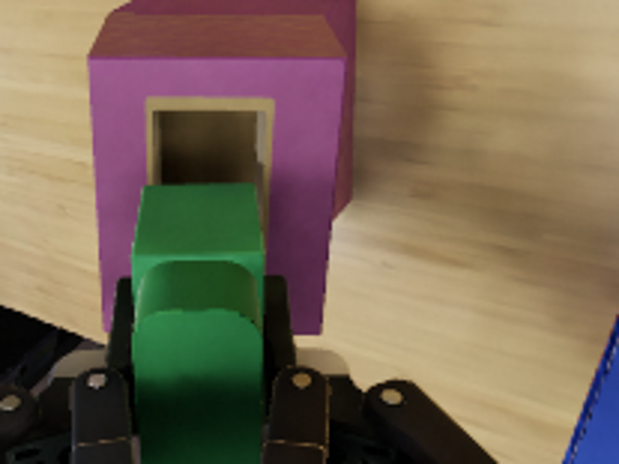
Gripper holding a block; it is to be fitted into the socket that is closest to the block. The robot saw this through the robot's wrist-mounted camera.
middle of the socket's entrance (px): (208, 211)
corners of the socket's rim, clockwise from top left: (152, 109), (267, 110), (257, 301), (156, 300)
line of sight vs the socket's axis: 28°
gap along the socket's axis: 1.15 cm
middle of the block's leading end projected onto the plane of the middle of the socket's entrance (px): (201, 260)
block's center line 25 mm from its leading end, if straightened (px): (200, 332)
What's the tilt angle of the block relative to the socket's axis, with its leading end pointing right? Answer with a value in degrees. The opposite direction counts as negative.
0
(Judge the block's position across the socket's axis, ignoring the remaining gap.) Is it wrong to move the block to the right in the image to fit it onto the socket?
No
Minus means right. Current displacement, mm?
2.1 mm
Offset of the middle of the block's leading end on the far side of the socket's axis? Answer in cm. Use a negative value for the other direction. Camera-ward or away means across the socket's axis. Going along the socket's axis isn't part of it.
1.68
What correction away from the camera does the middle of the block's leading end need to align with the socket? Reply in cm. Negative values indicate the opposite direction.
-1.68
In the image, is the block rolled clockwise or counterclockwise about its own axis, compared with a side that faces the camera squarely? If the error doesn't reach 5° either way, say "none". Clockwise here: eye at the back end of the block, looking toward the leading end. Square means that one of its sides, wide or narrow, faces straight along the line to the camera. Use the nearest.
none
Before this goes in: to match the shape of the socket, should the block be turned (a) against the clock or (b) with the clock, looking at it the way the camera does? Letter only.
b
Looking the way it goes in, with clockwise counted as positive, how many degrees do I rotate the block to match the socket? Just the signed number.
+2
